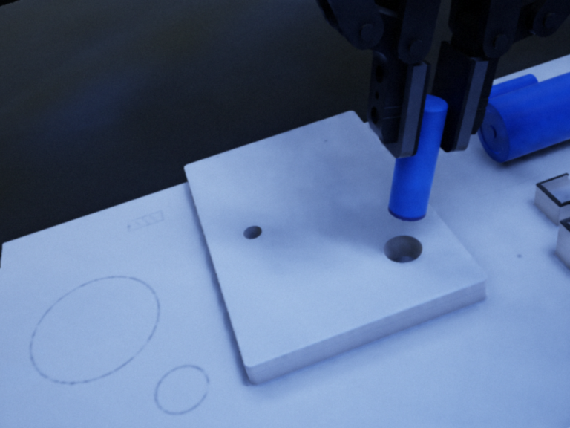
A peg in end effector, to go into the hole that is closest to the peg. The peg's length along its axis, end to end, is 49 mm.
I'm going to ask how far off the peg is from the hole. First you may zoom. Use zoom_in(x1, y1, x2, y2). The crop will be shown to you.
zoom_in(240, 70, 500, 330)
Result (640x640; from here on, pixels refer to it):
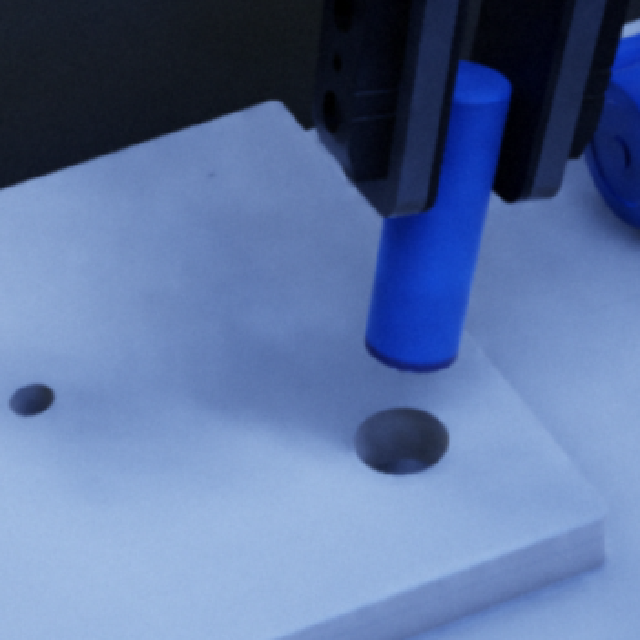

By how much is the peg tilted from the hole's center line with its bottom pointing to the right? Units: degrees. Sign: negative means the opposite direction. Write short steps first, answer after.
Bottom at [410, 348]
30 mm back along its center line: [438, 192]
If it were straight, that would be at [401, 207]
The difference has a component of 39.1 px to the right
At about 6.42 px/mm, that's 39.1 / 6.42 = 6.1 mm
Its top leans asin(6.1 / 30) = 12° that way, so its bottom points to the left
=> -12

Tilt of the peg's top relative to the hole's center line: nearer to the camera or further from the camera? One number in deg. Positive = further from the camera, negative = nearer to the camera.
9
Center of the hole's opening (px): [400, 440]
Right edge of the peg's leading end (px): [458, 353]
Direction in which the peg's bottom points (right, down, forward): [-0.04, 0.83, 0.56]
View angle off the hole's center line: 45 deg
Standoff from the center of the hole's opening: 21.4 mm
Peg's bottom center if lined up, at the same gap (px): [393, 352]
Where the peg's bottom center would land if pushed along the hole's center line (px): [416, 436]
